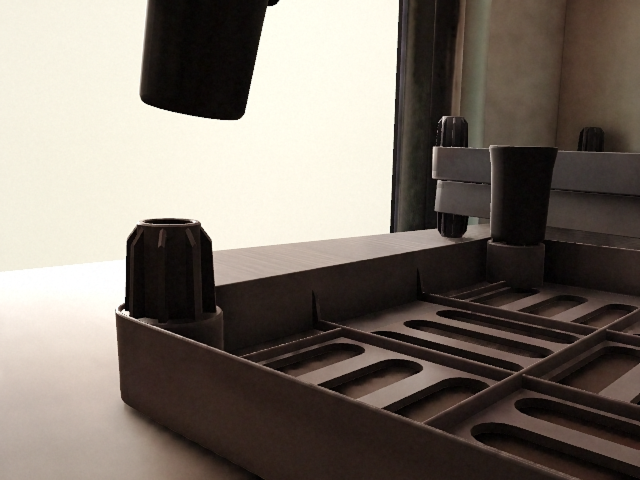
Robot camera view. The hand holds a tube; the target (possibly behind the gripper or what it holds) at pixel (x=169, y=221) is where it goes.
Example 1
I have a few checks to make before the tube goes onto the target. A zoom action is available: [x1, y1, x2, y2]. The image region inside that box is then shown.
[30, 0, 380, 350]
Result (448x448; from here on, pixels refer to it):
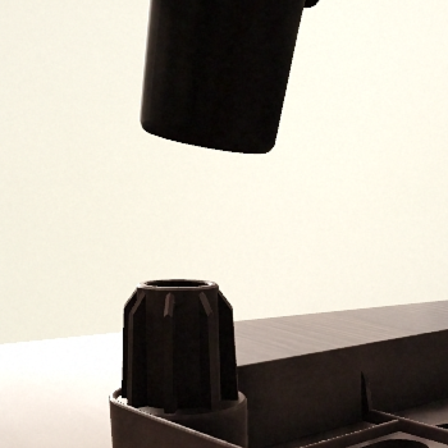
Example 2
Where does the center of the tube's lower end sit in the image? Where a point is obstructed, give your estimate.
[206, 140]
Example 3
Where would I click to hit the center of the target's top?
[178, 283]
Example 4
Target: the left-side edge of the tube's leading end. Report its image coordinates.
[137, 128]
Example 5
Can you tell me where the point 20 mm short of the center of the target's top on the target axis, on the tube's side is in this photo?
[177, 169]
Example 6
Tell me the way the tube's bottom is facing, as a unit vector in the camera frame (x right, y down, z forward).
[-0.20, 0.94, 0.27]
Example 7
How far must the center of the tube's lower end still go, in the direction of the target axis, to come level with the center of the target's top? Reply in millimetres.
25 mm
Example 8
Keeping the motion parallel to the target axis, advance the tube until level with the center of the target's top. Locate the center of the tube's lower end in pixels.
[207, 287]
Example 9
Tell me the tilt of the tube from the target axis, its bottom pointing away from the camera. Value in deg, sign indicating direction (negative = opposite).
9
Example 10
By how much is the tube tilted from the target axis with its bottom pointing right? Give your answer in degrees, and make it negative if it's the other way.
-8
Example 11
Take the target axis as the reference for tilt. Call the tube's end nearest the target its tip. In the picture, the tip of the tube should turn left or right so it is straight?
right
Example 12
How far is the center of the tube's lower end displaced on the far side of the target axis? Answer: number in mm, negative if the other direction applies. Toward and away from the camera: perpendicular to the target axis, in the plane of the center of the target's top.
-6
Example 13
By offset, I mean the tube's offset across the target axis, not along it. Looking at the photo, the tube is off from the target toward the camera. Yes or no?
Yes
